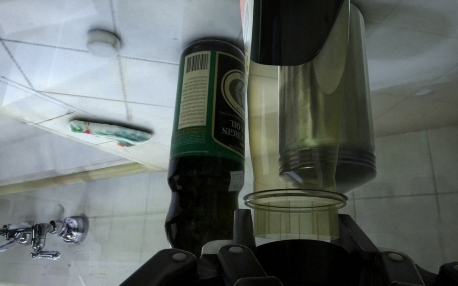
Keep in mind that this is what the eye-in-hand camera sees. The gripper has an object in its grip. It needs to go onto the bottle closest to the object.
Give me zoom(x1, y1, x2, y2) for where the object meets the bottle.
zoom(220, 126, 380, 286)
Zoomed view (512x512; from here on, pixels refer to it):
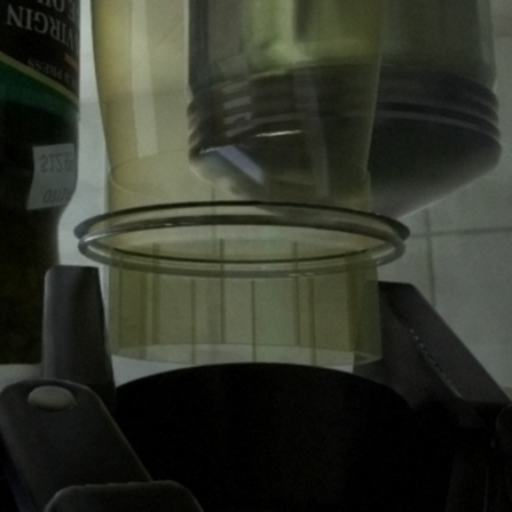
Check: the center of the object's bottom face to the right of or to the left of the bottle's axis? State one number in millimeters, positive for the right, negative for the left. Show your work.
Leading end at (244, 420), bottle at (240, 356)
Gap along the axis ≈ 7.9 mm
Pushed straight on, it lands at (242, 356)
Its miss has a component of 2.3 px to the right
Scale that way ≈ 7.9 px/mm
Offset = 2.3 / 7.9 = 0.3 mm
Answer: +0.3
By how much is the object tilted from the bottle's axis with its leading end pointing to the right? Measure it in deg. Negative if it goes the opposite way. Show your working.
Leading end at (244, 420)
10 mm back along its center line: (250, 502)
If it were straight, that would be at (246, 505)
The difference has a component of 4.0 px to the right
At about 8.32 px/mm, that's 4.0 / 8.32 = 0.5 mm
Its tail end leans asin(0.5 / 10) = 3° that way, so its leading end points to the left
Answer: -3
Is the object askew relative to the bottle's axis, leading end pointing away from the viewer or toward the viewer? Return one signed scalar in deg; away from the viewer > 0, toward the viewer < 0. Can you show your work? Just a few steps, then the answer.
If it were straight, the object would be seen about 88° from end-on
It's seen about 71° from end-on
Its tail end leans 88 - 71 = 17° toward the viewer, so its leading end points away from the viewer
Answer: +17
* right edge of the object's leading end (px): (410, 417)
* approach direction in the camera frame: [0.04, -0.94, 0.33]
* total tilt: 17°
